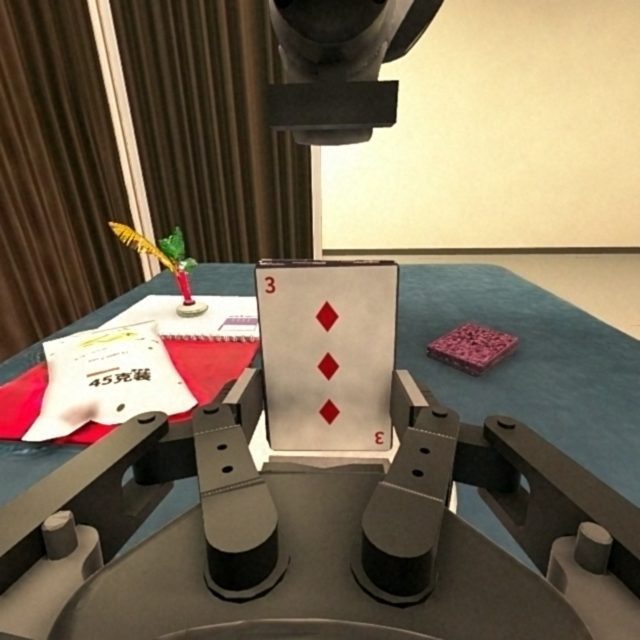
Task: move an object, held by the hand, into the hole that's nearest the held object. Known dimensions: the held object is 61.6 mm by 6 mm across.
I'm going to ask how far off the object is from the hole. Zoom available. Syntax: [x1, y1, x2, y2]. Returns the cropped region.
[170, 290, 470, 590]
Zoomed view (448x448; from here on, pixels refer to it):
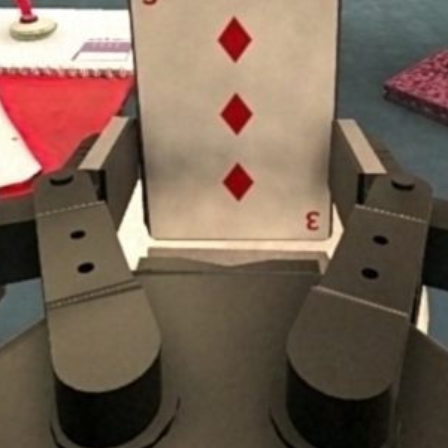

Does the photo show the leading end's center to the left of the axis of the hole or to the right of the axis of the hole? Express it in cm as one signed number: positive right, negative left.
-0.05

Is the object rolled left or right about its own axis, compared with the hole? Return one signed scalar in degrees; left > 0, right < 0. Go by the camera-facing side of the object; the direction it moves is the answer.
-1

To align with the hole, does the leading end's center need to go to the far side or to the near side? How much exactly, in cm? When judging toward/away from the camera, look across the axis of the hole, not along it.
Far side, 0.36 cm

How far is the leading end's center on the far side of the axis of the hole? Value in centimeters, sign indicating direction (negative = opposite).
-0.36
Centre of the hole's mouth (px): [238, 259]
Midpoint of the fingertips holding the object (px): [232, 151]
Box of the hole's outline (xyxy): [147, 246, 336, 273]
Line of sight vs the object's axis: 52°
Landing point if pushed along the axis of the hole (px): [237, 268]
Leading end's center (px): [237, 235]
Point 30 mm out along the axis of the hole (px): [238, 189]
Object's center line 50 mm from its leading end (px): [235, 94]
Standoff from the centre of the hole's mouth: 1.43 cm
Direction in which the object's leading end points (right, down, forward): [0.02, 0.96, 0.29]

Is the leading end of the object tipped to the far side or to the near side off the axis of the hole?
Near side

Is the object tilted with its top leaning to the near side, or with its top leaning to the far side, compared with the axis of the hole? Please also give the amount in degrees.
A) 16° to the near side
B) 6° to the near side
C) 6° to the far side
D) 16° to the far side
C
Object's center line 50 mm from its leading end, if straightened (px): [235, 102]
